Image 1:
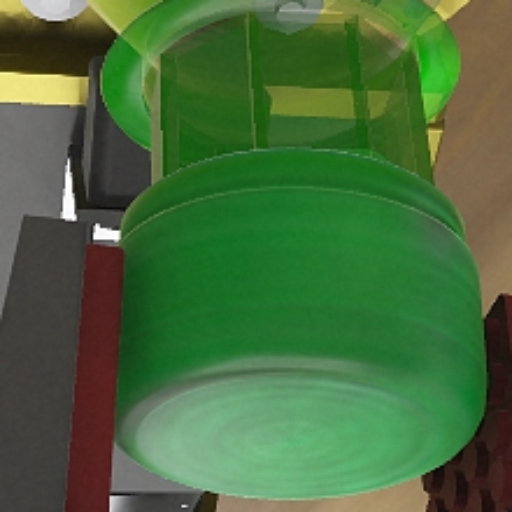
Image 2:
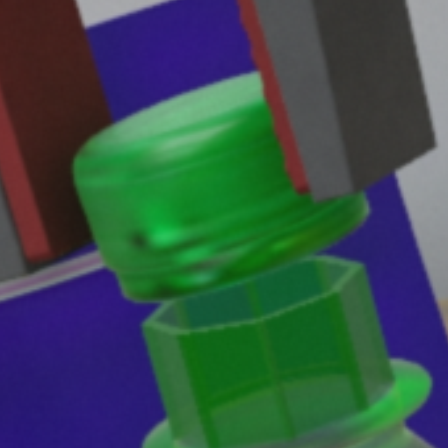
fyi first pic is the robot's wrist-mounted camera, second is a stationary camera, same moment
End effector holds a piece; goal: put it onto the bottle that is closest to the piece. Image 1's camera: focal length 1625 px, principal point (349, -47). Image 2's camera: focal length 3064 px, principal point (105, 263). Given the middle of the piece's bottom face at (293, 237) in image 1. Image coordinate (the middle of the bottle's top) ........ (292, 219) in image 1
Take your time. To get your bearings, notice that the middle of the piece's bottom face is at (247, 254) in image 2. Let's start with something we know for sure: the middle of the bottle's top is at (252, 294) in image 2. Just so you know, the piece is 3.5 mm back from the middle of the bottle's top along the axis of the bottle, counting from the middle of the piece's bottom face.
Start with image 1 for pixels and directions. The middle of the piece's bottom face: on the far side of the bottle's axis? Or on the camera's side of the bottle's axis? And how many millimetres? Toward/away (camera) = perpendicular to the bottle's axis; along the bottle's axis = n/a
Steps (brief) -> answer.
Image 1: leading end at (293, 237), bottle at (292, 219)
Image 2: leading end at (247, 254), bottle at (252, 294)
Let g be the gap along the axis, d the offset away from image 1's camera, and s the offset to the right in image 1
s ≈ -0.1 mm
In image 1 it looks 1.4 mm out along the axis: 0.88 g + 0.48 d = 1.4
In image 2 it looks 4.3 mm out along the axis: 0.97 g - 0.24 d - 0.05 s = 4.3
Solving: g = 3.5 mm, d = -3.6 mm
Answer: 3.6 mm to the camera's side

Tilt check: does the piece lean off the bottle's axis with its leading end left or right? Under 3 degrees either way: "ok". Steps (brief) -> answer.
Leading end at (293, 237)
10 mm back along its center line: (292, 351)
If it were straight, that would be at (302, 352)
The difference has a component of 9.8 px left
At about 12.88 px/mm, that's 9.8 / 12.88 = 0.8 mm
Its rear end leans asin(0.8 / 10) = 5° that way, so its leading end points right
Answer: right

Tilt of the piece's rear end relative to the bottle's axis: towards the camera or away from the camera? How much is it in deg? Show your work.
Leading end at (293, 237)
10 mm back along its center line: (292, 351)
If it were straight, that would be at (302, 352)
The difference has a component of 1.1 px towards the camera
At about 5.37 px/mm, that's 1.1 / 5.37 = 0.2 mm
Its rear end leans asin(0.2 / 10) = 1° that way, so its leading end points away from the camera
Answer: 1 degree towards

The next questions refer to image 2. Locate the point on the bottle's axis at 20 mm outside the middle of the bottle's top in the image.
(203, 116)

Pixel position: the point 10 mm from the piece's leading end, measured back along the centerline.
(216, 168)

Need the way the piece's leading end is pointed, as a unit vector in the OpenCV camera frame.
[0.33, 0.92, 0.18]

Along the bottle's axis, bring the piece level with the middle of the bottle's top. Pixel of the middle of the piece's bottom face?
(255, 285)

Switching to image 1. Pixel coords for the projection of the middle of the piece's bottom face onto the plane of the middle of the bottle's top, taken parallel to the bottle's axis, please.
(290, 198)

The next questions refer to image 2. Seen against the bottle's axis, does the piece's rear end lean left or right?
left

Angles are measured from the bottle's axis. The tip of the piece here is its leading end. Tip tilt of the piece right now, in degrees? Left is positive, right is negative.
-4°
